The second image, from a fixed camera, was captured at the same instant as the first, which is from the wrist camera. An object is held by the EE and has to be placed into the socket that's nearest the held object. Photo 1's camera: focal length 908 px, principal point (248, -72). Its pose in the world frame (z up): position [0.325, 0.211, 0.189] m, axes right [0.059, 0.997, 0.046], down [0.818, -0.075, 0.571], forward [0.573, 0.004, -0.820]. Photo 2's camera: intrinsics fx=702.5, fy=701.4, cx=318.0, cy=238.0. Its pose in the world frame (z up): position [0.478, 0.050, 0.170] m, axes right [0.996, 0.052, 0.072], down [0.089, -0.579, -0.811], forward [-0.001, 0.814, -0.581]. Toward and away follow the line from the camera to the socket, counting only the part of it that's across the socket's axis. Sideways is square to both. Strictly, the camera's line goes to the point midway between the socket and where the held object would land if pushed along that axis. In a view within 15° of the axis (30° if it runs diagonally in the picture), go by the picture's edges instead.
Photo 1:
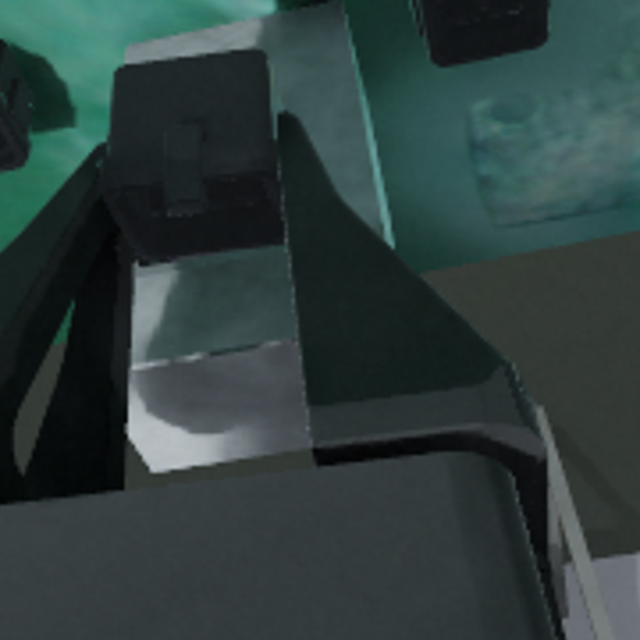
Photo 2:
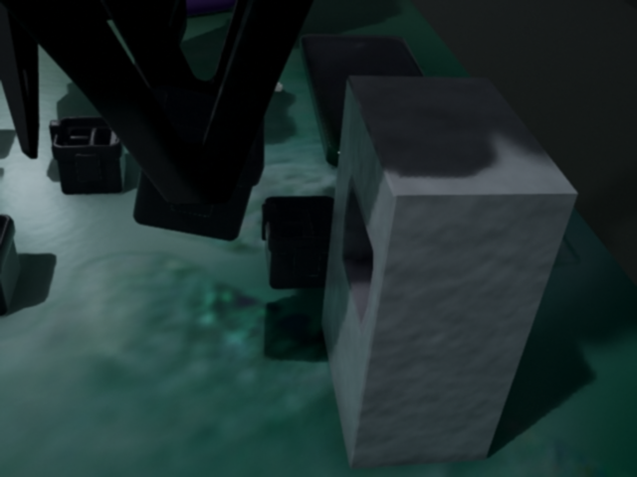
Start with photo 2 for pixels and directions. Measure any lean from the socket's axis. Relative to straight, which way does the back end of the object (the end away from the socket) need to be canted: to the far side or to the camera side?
Far side
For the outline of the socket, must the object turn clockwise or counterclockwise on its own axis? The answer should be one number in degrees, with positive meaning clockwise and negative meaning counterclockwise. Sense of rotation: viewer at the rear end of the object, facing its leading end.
-2
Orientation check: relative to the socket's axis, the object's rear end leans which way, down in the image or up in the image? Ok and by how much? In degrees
12° up
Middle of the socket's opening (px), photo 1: (207, 206)
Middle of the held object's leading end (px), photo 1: (219, 193)
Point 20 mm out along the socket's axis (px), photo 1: (182, 147)
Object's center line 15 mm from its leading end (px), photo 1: (202, 154)
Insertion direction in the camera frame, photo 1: [0.24, 0.79, 0.56]
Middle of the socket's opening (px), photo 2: (357, 254)
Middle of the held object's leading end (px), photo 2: (255, 174)
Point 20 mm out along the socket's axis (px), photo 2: (281, 256)
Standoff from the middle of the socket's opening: 26.5 mm
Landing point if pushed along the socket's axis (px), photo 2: (358, 173)
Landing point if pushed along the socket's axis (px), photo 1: (253, 276)
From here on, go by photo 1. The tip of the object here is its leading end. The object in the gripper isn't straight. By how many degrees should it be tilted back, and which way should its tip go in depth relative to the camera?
13°, tip toward the camera
